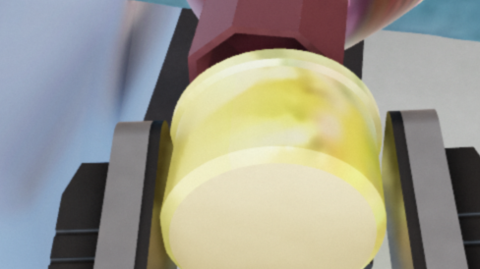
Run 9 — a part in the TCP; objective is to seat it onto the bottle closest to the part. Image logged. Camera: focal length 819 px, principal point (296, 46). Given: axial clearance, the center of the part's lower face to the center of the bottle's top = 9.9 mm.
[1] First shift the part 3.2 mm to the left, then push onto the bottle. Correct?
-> No. Swing the part's back end 6.2° to the left and 6.5° away from the viewer, pivoting on its leading end. Then make that move, and slide it straight on.

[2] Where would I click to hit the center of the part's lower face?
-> (276, 130)

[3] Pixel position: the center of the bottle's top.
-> (264, 88)

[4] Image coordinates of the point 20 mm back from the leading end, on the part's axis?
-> (277, 222)

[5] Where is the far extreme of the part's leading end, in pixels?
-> (263, 204)

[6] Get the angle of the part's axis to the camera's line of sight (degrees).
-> 40.2°

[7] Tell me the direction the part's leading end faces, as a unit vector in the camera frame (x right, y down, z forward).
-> [-0.02, -0.56, 0.83]

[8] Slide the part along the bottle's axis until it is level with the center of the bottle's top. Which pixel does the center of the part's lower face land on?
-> (283, 88)

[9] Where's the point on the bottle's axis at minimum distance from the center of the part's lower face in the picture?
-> (256, 130)

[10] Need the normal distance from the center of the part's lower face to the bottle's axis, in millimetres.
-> 3.2 mm
